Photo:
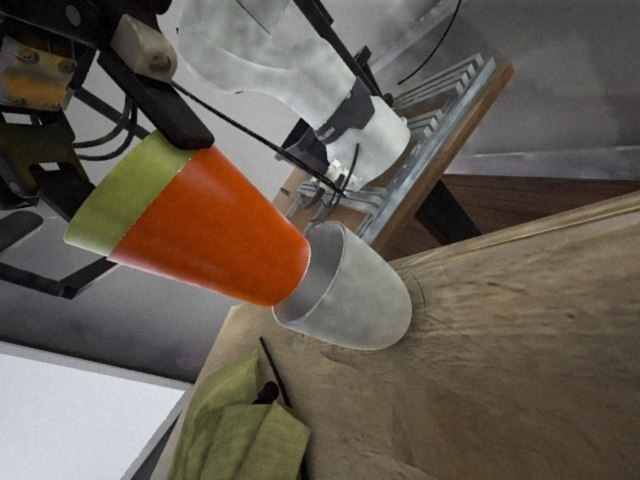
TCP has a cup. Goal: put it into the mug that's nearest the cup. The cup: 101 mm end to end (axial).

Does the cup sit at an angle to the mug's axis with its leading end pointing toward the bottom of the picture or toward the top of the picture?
down
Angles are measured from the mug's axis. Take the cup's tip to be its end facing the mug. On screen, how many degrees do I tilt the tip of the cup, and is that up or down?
3.0°, up
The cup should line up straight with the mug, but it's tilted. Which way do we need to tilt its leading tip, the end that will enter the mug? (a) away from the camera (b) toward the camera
b
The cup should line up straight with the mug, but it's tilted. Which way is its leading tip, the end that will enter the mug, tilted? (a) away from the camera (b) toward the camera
a
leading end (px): (282, 269)
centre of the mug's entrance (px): (304, 267)
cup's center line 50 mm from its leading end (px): (224, 233)
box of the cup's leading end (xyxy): [257, 237, 311, 307]
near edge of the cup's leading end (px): (301, 282)
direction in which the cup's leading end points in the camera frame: [0.63, 0.54, 0.56]
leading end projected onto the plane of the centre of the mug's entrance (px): (299, 279)
